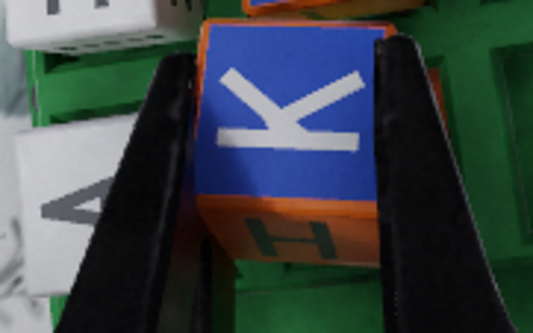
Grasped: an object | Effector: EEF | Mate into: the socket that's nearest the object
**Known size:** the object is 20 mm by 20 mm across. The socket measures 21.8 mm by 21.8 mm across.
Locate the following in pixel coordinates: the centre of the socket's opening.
(365, 164)
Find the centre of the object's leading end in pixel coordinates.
(310, 176)
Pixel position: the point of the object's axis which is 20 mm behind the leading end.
(289, 108)
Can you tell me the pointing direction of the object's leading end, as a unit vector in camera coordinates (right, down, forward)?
[0.12, 0.48, 0.87]
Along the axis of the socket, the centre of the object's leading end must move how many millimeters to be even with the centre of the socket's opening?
Unclear from nearly end-on: roughly 7 to 22 mm. A look from the side would help.
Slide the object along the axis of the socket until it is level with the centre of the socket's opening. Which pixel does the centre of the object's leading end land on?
(336, 169)
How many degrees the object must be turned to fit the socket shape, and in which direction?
9° counterclockwise
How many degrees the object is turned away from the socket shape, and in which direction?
9° clockwise
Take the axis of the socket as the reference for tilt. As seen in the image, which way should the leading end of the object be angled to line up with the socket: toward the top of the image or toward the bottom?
top
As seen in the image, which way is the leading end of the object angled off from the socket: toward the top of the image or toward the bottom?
bottom
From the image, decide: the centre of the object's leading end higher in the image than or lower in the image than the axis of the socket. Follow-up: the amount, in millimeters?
Lower, 0.6 mm
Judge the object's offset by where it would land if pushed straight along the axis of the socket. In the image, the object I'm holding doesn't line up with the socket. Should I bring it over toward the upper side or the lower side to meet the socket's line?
upper
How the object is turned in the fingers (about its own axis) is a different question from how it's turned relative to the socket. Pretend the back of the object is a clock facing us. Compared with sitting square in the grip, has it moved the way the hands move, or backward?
It has moved the way the hands move, 6°.
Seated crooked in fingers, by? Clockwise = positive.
+6°
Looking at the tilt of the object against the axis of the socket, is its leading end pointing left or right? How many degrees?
Left, 5°
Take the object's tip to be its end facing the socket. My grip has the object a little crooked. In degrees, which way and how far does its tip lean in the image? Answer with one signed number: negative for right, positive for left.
5°
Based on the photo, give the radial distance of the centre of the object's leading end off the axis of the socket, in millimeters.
3.7 mm
